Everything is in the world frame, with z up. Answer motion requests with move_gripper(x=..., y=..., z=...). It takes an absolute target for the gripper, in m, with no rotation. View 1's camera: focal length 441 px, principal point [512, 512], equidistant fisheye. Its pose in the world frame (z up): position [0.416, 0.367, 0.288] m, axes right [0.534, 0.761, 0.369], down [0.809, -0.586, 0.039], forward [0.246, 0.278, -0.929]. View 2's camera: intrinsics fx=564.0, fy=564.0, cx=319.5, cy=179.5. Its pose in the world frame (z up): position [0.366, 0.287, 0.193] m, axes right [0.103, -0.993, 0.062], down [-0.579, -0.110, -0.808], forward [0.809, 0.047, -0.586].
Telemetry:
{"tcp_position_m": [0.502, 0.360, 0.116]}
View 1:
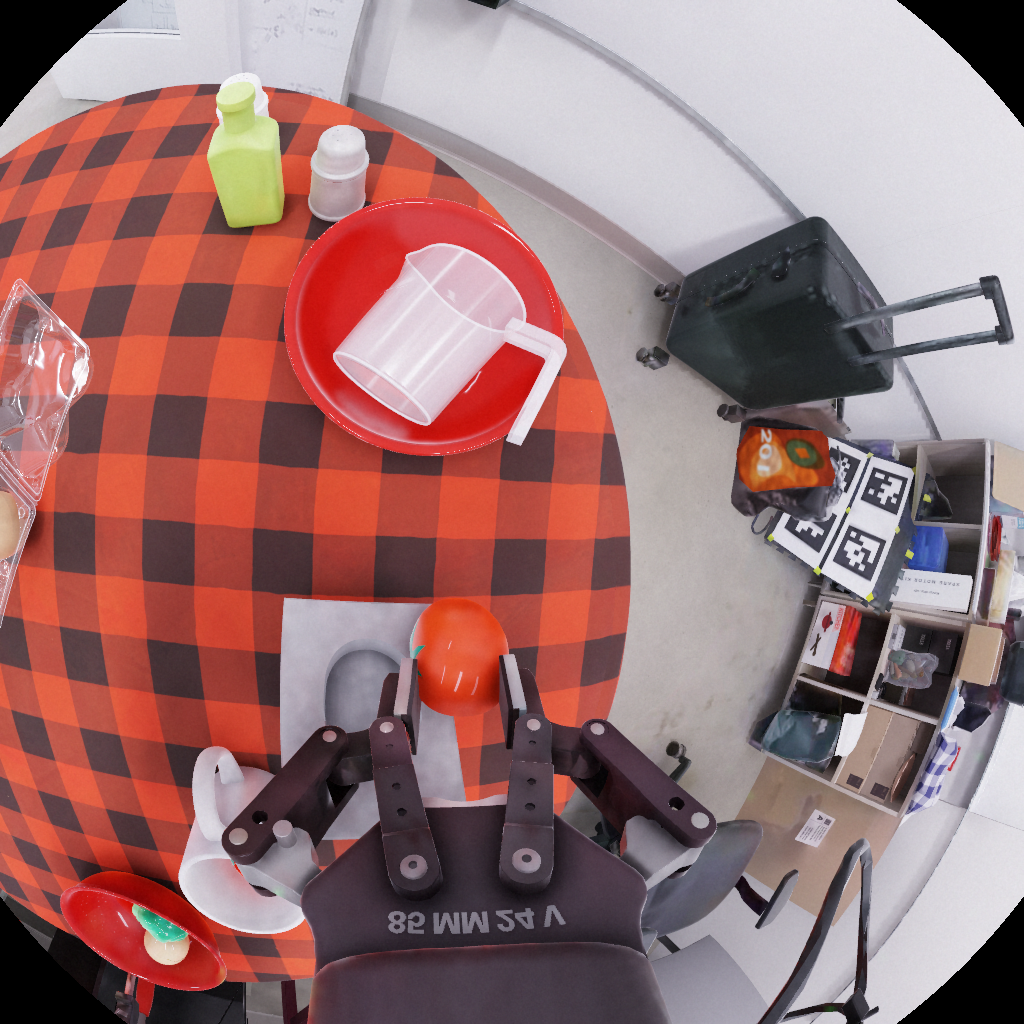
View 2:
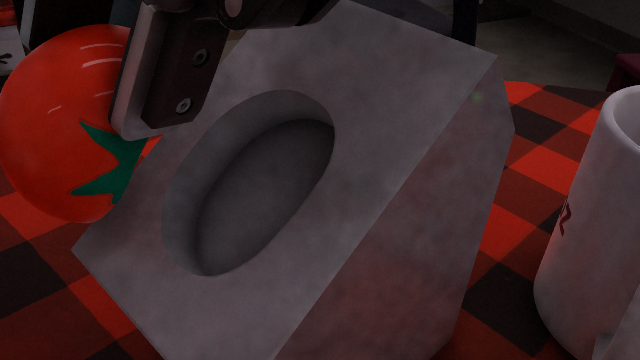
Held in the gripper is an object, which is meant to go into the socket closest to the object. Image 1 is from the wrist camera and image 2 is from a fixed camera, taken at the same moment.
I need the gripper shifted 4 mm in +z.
move_gripper(x=0.502, y=0.360, z=0.120)
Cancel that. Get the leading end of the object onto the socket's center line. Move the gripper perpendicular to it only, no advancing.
move_gripper(x=0.485, y=0.324, z=0.124)
